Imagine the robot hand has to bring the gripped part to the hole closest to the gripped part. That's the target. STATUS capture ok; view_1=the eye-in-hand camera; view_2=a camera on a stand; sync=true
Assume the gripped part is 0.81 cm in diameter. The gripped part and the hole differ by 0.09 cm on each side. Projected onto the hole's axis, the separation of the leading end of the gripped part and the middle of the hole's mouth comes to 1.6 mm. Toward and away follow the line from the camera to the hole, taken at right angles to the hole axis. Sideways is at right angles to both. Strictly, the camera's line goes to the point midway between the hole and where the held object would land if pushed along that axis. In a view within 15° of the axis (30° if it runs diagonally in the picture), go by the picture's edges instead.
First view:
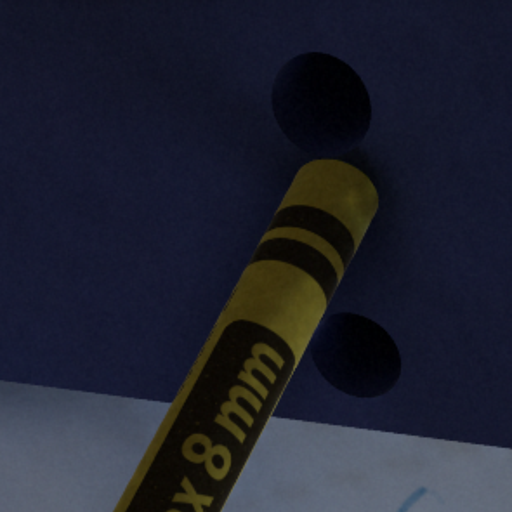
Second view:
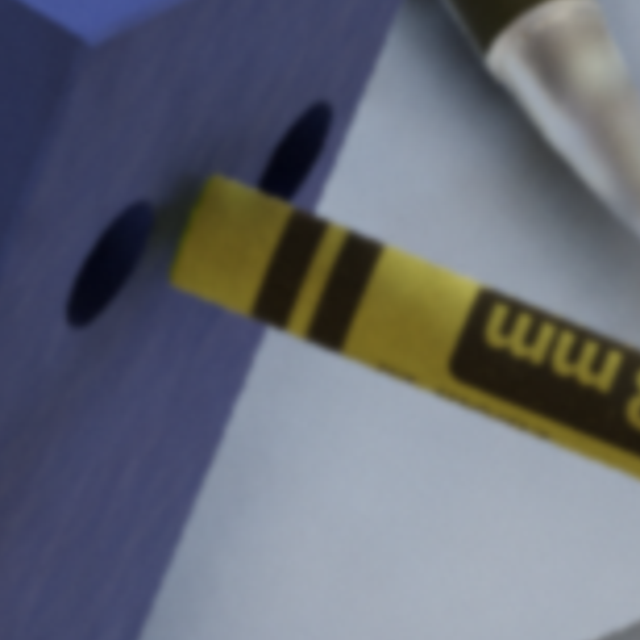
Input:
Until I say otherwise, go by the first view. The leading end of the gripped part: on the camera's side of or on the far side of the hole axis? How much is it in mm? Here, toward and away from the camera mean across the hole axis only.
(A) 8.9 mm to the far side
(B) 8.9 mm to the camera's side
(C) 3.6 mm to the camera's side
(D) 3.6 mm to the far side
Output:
D
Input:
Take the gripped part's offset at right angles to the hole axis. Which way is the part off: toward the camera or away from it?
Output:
Away from the camera, 3.6 mm.
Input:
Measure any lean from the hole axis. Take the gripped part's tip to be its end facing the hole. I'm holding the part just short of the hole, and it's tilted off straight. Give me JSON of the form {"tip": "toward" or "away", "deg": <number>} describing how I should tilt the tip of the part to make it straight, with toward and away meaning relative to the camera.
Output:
{"tip": "away", "deg": 9.9}
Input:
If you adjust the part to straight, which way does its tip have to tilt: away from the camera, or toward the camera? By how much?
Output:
Away from the camera, 9.9 degrees
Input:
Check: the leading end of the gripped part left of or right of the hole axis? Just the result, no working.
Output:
right
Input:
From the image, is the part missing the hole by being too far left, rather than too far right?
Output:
No
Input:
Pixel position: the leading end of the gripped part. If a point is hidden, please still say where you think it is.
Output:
[337, 189]
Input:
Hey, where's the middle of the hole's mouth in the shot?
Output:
[320, 105]
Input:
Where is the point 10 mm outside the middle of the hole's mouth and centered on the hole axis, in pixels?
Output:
[267, 157]
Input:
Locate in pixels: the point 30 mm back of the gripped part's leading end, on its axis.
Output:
[204, 441]
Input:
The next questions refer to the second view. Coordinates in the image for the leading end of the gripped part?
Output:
[189, 227]
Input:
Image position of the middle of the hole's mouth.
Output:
[109, 264]
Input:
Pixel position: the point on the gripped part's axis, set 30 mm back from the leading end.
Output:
[599, 397]
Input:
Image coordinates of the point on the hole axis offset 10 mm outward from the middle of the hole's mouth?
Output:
[231, 339]
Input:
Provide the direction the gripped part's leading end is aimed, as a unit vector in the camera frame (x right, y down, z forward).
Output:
[-0.92, -0.38, 0.06]
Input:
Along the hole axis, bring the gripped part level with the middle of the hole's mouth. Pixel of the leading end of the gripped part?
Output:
[170, 215]
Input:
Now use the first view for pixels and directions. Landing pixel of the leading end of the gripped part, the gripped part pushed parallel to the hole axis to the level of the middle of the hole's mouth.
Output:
[345, 181]
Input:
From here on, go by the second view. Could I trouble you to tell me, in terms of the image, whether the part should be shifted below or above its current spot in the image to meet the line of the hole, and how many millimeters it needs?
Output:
Below, 4.9 mm
